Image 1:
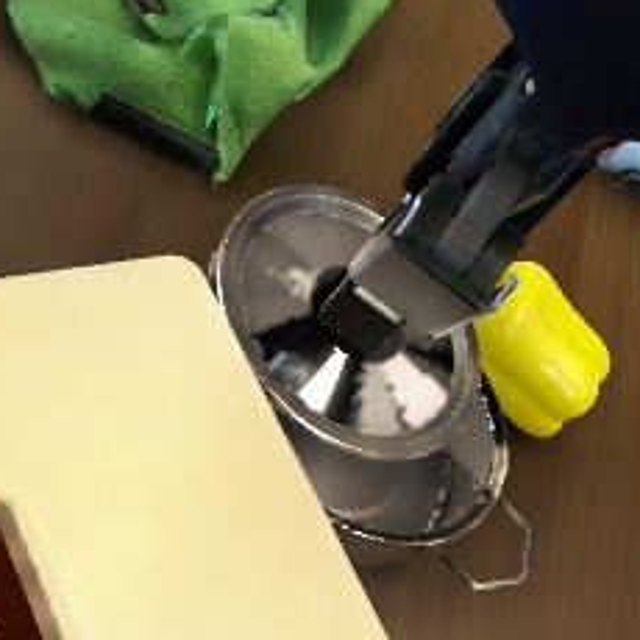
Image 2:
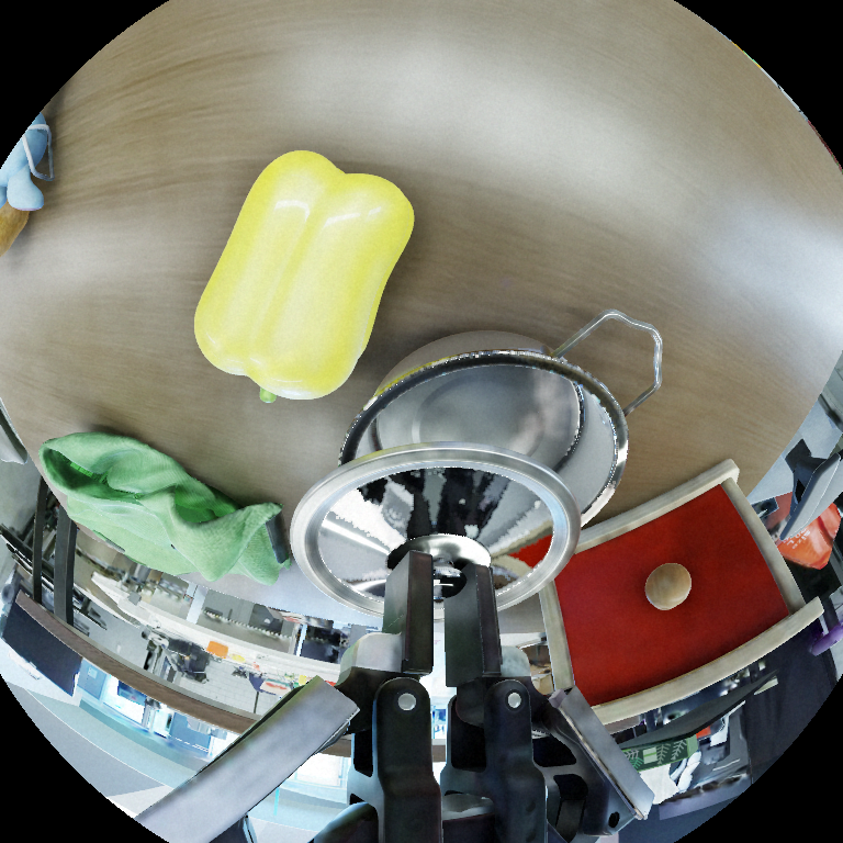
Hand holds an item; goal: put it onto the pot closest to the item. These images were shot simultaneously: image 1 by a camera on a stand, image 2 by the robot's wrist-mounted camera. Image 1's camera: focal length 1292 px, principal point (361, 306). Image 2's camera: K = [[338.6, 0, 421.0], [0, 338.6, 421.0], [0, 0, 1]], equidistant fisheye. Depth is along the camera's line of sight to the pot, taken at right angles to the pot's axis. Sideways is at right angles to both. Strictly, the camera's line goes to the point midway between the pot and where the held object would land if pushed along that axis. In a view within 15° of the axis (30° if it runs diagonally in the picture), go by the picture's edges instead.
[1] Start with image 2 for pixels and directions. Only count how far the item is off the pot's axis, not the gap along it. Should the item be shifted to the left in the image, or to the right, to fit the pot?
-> It should be shifted to the right.

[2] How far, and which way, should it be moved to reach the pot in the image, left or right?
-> 18.8 mm right

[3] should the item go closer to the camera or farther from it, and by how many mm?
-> closer to the camera, 15.3 mm

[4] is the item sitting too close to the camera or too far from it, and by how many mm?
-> too far from the camera, 15.3 mm

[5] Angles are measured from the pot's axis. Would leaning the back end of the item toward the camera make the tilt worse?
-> Yes

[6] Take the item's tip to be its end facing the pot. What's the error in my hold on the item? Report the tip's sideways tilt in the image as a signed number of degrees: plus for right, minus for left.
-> -3°

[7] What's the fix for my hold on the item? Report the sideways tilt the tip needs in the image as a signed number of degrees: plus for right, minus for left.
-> 3°
